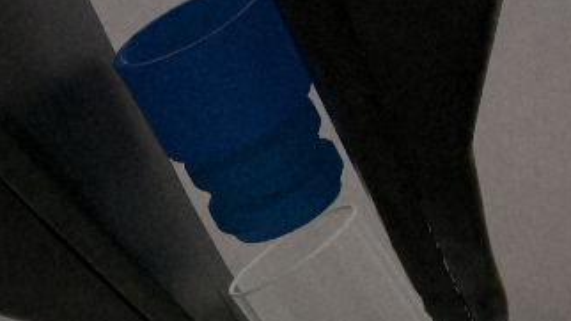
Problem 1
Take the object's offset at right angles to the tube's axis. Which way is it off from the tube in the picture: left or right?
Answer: Right
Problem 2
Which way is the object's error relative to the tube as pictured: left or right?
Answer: Right
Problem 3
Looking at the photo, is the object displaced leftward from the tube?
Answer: No
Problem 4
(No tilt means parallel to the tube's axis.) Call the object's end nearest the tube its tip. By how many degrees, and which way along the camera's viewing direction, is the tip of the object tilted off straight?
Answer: 11° away from the camera
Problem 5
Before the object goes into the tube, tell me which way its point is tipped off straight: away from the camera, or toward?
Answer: Away
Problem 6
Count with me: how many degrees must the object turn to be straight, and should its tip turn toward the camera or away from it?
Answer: 11 degrees, toward the camera.
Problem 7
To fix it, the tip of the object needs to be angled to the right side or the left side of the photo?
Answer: It needs to be angled to the right side.
